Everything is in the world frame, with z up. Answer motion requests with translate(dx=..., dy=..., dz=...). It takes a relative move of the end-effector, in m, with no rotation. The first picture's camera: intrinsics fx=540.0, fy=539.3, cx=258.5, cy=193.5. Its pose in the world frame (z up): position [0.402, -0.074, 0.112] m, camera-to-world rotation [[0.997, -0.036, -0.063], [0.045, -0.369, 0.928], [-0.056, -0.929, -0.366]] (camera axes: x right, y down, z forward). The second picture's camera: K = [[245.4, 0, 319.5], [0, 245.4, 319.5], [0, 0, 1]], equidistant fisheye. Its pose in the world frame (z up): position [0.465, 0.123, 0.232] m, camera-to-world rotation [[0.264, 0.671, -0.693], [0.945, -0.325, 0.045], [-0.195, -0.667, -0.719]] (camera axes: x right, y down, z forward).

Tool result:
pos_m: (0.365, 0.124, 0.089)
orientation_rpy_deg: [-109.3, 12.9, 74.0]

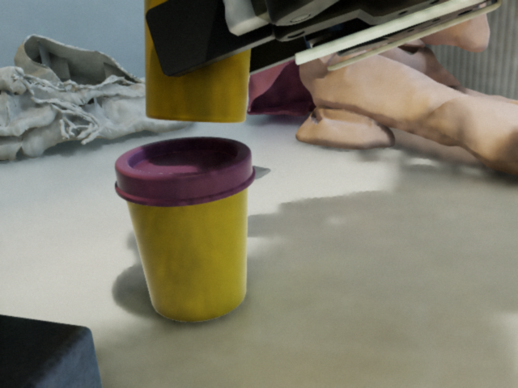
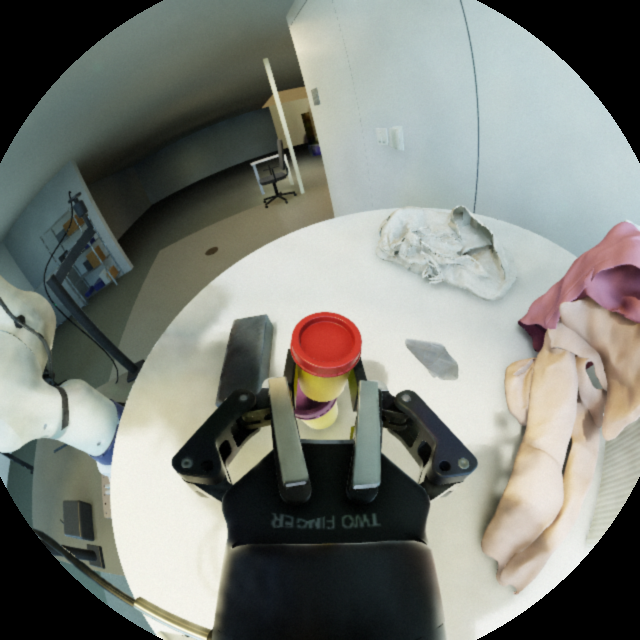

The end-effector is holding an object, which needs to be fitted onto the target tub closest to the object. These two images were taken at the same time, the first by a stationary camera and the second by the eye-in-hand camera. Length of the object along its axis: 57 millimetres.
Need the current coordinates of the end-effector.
(0.365, 0.124, 0.089)

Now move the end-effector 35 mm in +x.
translate(dx=0.035, dy=0.000, dz=0.000)

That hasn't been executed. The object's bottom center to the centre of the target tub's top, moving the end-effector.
translate(dx=-0.003, dy=-0.014, dz=-0.008)
